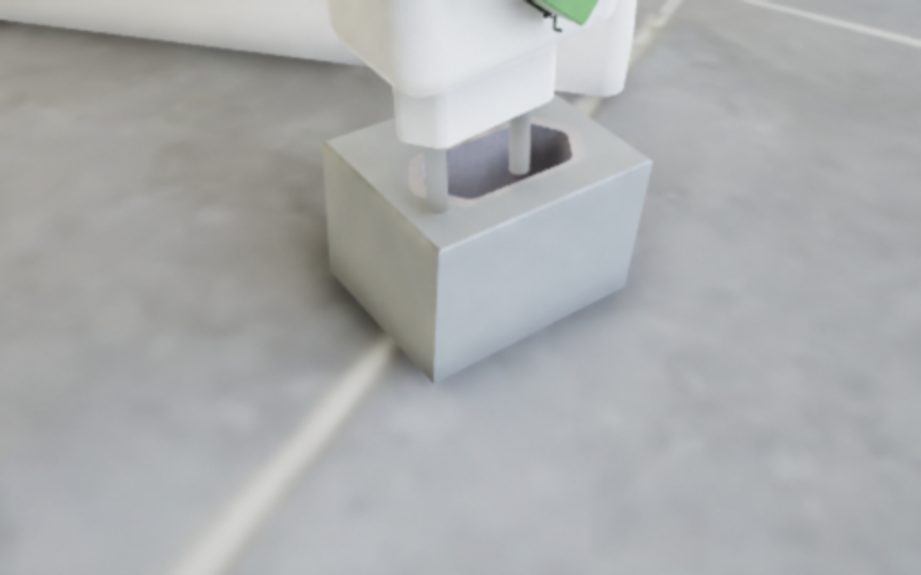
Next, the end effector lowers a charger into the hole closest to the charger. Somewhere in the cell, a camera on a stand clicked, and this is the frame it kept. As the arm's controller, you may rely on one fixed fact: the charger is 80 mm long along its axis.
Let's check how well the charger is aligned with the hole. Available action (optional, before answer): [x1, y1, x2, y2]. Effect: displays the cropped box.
[210, 0, 620, 410]
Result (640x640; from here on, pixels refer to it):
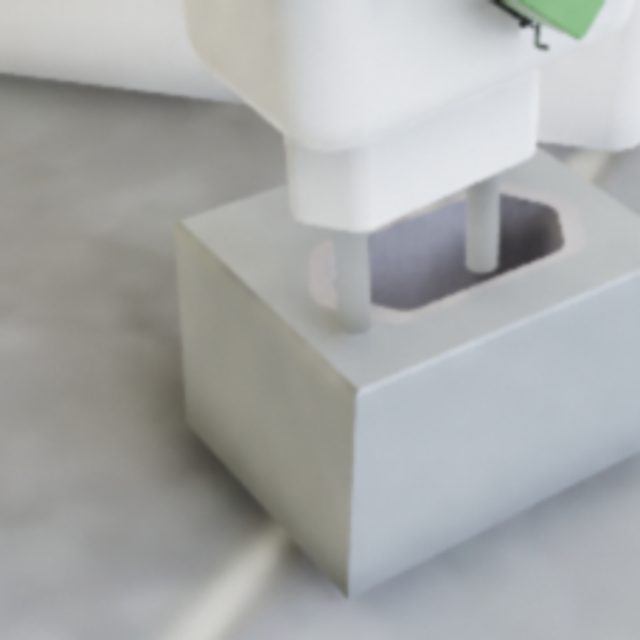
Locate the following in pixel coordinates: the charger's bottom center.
[419, 293]
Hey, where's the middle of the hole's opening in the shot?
[449, 248]
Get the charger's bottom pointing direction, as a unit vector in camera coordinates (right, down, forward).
[0.03, 0.70, 0.71]
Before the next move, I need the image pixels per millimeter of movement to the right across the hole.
8.1
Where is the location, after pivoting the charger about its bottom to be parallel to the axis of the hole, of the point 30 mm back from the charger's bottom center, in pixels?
[437, 57]
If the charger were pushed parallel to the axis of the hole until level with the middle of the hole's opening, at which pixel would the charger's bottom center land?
[418, 305]
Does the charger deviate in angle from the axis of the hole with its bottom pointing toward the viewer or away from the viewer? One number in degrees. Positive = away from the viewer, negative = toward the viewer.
+3
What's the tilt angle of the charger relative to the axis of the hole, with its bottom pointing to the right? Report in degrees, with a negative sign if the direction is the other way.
+4
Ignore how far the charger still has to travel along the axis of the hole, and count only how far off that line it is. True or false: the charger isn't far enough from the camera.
True
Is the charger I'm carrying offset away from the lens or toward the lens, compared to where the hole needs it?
It's offset toward the lens.
